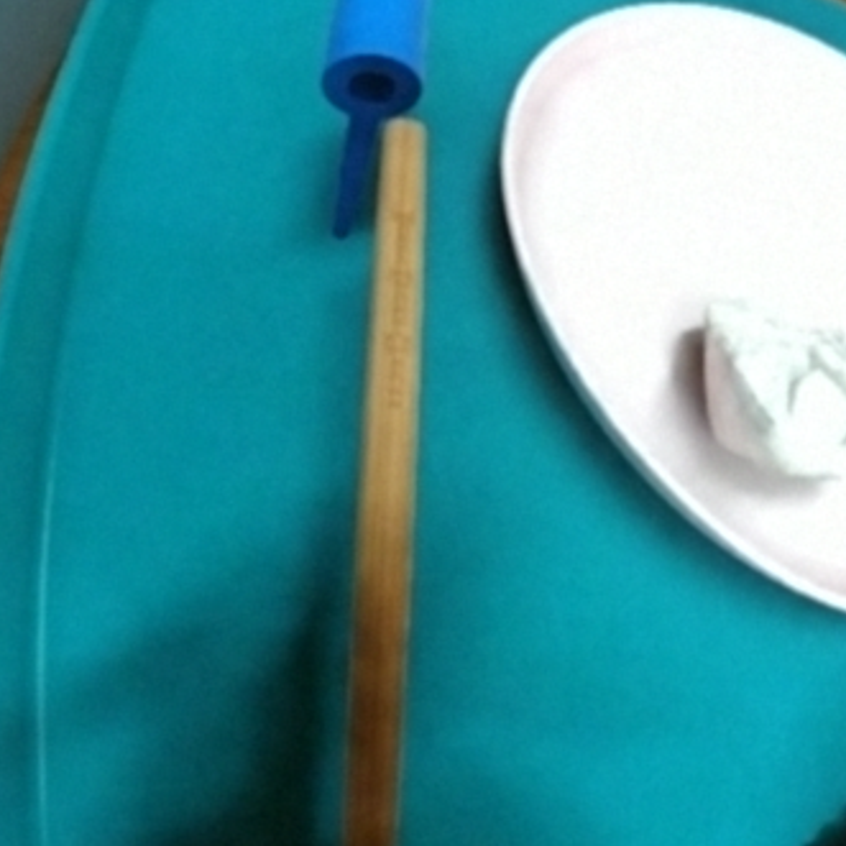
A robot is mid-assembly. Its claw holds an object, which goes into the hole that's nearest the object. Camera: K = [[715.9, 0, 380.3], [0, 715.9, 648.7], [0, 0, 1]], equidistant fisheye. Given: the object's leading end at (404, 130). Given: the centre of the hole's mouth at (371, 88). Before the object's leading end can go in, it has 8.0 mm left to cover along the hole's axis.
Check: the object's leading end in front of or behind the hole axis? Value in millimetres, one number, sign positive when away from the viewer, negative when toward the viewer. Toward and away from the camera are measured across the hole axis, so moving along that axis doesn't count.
+2.6
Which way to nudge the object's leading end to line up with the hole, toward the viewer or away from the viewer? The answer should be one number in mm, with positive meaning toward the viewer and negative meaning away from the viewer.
+2.6
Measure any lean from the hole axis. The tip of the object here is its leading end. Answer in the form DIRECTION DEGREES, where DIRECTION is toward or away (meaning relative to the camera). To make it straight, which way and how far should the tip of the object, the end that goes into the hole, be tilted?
toward 2
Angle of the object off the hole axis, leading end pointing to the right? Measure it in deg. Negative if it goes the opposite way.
-1
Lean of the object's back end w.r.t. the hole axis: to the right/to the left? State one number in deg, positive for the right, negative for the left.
+1
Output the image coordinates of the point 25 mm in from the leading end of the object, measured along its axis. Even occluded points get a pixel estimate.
(399, 237)
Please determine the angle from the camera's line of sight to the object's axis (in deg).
45
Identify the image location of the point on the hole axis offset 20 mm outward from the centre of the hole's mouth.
(362, 167)
